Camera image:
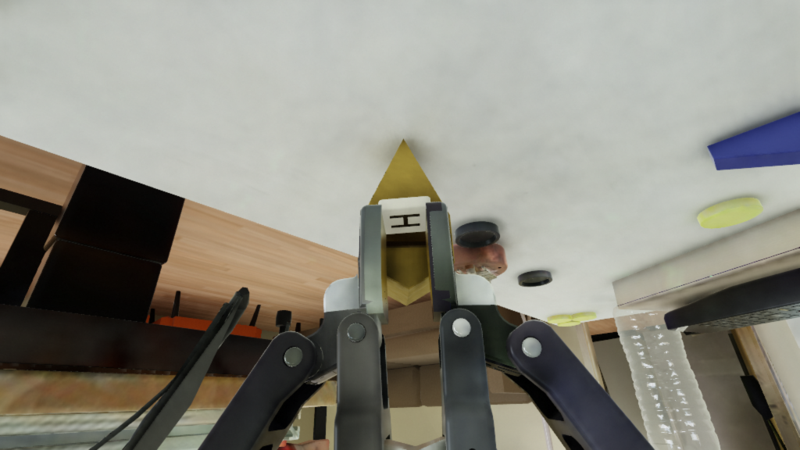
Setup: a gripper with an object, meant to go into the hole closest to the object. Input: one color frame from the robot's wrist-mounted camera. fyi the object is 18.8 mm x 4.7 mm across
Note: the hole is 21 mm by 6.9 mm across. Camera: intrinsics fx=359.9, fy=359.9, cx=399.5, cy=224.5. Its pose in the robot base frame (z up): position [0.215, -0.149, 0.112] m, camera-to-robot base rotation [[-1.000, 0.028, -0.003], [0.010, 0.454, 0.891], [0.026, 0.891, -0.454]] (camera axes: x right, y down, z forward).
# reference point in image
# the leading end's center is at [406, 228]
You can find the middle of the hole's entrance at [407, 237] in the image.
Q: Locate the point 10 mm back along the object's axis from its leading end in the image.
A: [405, 215]
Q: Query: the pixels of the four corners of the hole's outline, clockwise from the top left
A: [380, 230], [432, 229], [434, 245], [380, 246]
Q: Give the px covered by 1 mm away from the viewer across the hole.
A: 2.3
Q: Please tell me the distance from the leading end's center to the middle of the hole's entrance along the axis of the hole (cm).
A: 0.1
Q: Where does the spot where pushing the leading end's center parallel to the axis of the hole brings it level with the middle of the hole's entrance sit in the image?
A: [406, 230]
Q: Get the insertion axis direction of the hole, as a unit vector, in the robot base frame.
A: [0.03, 1.00, 0.00]
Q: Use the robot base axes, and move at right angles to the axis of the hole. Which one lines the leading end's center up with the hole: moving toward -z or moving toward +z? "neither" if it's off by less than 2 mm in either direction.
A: +z
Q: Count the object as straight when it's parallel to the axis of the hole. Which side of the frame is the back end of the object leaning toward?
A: Left
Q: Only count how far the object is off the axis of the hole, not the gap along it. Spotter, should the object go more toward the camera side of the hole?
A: Yes
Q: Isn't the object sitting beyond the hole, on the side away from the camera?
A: Yes
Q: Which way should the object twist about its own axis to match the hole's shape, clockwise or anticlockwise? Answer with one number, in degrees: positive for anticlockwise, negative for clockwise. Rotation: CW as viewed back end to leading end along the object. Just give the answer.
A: -2
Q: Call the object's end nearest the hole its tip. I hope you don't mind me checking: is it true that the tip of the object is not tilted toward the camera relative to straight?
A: No
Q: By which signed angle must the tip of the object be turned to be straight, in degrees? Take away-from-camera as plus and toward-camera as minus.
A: +3°
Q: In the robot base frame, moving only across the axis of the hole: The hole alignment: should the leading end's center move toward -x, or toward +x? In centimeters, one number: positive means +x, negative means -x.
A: 0.0
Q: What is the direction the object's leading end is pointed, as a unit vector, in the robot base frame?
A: [-0.05, 1.00, 0.06]
